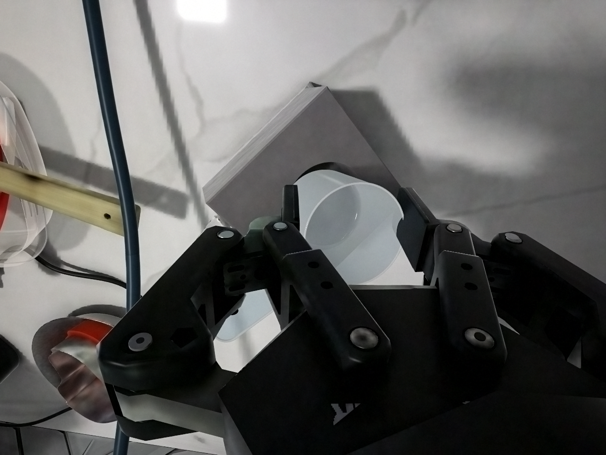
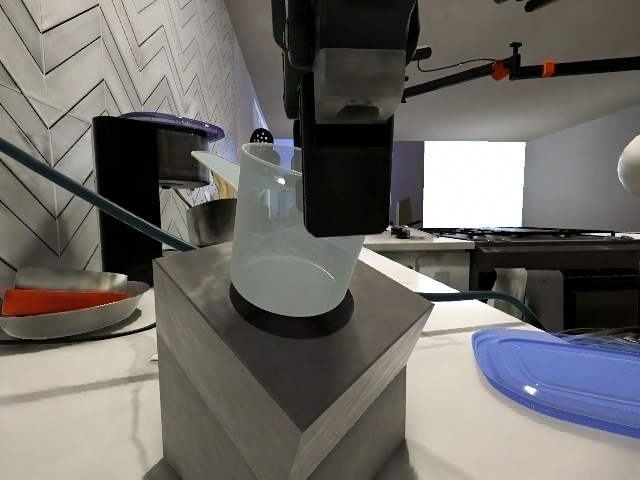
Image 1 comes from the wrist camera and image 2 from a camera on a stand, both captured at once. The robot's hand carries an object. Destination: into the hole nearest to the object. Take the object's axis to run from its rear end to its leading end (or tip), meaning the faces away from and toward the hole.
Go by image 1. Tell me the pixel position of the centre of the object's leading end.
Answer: (321, 210)
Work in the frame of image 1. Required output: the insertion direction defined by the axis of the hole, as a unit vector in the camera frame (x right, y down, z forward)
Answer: [-0.30, -0.31, 0.90]
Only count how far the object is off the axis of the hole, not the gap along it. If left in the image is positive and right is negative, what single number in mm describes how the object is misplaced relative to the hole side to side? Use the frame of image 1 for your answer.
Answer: +5 mm
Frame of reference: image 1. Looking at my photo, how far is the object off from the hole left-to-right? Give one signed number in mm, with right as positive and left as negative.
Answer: -5 mm
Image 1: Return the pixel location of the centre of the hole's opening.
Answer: (328, 205)
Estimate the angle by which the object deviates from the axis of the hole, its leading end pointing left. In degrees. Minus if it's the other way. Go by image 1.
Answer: -1
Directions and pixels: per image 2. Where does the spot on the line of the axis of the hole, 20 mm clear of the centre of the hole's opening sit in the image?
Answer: (303, 246)
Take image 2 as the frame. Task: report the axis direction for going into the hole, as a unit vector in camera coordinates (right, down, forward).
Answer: [-0.20, 0.88, 0.43]
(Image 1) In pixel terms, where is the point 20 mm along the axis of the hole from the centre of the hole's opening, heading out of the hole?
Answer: (342, 215)
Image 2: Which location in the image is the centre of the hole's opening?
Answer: (294, 291)
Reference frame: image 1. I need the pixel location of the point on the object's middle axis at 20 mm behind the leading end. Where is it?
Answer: (334, 219)
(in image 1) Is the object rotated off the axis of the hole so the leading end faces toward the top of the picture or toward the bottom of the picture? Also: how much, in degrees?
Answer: 1° down
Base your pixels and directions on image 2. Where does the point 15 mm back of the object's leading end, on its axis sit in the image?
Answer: (296, 247)
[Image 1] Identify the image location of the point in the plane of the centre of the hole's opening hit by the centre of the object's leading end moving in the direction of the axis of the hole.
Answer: (320, 209)
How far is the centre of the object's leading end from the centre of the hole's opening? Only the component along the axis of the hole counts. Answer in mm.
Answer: 1 mm
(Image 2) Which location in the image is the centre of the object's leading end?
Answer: (289, 281)
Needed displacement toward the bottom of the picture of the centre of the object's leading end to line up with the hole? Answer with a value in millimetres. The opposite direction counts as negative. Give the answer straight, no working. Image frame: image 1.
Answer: -2
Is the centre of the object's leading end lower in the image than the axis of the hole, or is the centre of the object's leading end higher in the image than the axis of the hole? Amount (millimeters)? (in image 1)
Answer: 2 mm lower
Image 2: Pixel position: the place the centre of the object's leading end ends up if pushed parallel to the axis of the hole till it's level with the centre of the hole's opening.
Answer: (288, 283)
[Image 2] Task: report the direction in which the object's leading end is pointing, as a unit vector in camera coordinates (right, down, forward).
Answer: [-0.23, 0.89, 0.40]
